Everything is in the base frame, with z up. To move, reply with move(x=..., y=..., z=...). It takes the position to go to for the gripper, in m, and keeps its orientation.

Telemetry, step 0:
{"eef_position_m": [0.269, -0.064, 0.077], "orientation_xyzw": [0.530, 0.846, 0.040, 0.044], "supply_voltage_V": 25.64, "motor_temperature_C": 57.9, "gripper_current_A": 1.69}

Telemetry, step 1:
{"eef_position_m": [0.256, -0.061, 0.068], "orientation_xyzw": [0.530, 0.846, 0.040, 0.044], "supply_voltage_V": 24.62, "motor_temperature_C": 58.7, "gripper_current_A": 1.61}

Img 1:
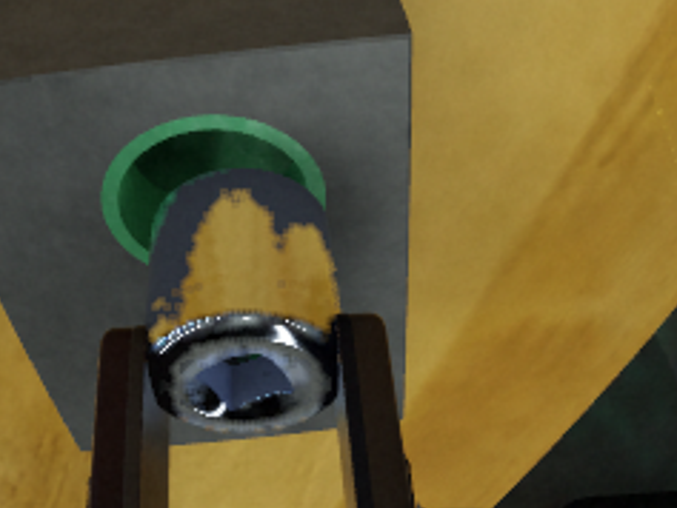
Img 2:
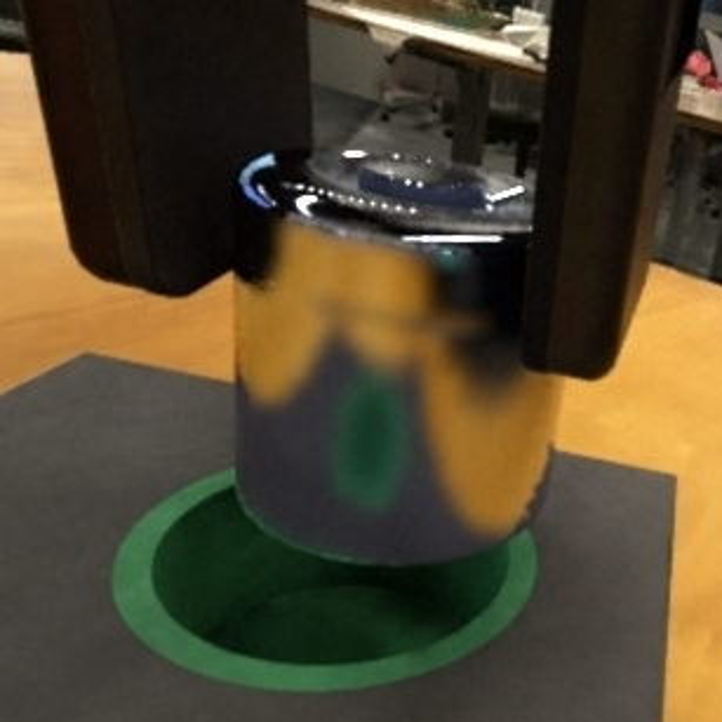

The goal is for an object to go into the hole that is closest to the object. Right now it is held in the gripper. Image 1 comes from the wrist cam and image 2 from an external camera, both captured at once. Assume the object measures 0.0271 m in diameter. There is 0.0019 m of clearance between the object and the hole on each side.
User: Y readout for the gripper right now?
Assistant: -0.061
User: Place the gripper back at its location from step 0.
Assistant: move(x=0.269, y=-0.064, z=0.077)
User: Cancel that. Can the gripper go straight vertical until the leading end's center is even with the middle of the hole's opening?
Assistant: move(x=0.256, y=-0.061, z=0.060)
